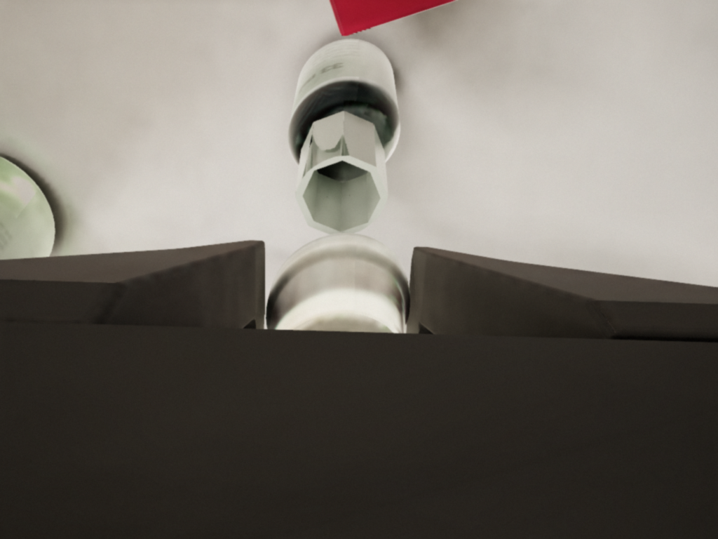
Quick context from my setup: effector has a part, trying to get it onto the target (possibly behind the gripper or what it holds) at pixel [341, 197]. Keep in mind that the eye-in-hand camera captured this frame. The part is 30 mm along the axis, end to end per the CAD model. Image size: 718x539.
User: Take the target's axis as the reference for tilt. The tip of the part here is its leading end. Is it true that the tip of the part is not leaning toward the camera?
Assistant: Yes

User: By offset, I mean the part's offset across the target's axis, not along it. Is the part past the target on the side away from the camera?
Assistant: Yes

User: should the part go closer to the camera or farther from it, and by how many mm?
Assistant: closer to the camera, 3 mm

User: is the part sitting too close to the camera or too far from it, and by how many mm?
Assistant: too far from the camera, 3 mm
